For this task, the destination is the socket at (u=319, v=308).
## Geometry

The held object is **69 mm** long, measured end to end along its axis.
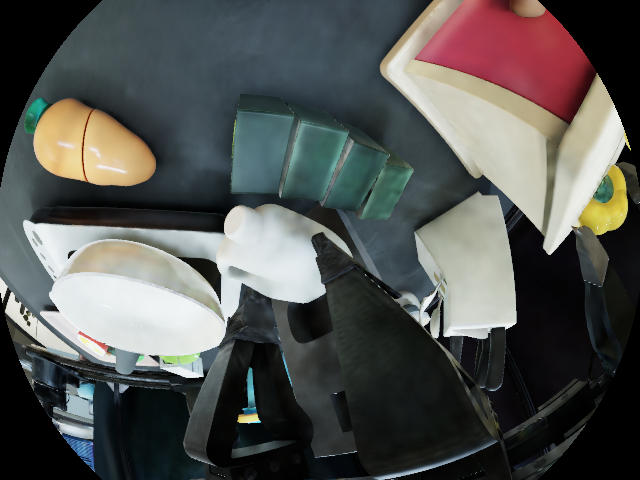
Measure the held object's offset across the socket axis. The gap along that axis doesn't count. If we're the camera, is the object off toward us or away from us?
away from us
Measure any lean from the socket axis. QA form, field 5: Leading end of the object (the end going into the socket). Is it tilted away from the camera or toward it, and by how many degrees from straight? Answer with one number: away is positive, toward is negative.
9°
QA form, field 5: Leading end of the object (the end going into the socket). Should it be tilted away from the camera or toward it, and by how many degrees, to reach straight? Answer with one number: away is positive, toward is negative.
-9°
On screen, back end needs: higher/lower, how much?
Higher, 6°
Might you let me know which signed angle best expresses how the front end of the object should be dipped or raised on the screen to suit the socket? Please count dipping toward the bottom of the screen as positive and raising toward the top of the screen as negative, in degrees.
+6°
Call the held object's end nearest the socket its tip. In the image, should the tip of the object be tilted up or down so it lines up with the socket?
down
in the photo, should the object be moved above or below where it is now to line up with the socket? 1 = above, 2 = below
2
